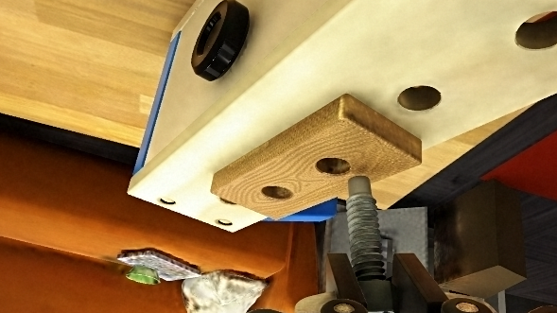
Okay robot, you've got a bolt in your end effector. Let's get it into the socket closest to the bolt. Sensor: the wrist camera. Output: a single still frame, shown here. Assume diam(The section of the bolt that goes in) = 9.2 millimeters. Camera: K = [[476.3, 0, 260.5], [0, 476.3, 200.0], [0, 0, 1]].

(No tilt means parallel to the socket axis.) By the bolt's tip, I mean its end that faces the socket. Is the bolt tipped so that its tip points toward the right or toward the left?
Its tip points toward the left.
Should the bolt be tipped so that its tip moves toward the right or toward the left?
Its tip should move toward the right.
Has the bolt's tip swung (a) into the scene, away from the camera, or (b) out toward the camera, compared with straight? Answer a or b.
a
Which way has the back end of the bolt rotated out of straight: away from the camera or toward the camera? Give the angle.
Toward the camera, 2°
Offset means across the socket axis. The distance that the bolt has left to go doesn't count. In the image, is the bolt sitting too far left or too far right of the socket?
Right
